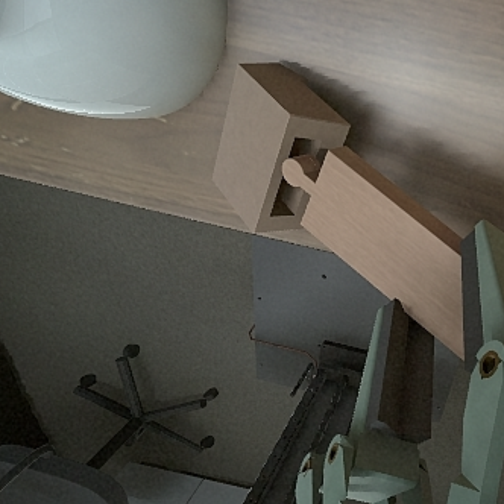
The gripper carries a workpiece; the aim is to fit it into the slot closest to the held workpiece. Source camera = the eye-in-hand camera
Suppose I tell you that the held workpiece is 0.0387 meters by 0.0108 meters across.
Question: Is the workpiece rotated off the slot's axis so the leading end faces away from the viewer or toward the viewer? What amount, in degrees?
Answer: 16° toward

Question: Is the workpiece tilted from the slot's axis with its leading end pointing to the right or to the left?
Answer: left

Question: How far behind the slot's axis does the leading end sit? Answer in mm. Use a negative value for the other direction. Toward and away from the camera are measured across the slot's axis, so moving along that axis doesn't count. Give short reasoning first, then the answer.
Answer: Leading end at [292, 162], slot at [295, 179]
Gap along the axis ≈ 2.7 mm
Pushed straight in, it lands at [288, 158]
Its miss has a component of 20.2 px toward the viewer
Scale that way ≈ 1.8 px/mm
Offset = 20.2 / 1.8 = 11.2 mm
=> -11.2

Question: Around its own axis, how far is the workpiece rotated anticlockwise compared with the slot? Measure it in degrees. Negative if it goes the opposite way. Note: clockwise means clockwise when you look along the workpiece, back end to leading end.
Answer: +5
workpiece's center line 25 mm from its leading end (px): [336, 198]
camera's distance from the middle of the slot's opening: 18.2 cm
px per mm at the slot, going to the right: 2.3
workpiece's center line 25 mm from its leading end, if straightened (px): [324, 196]
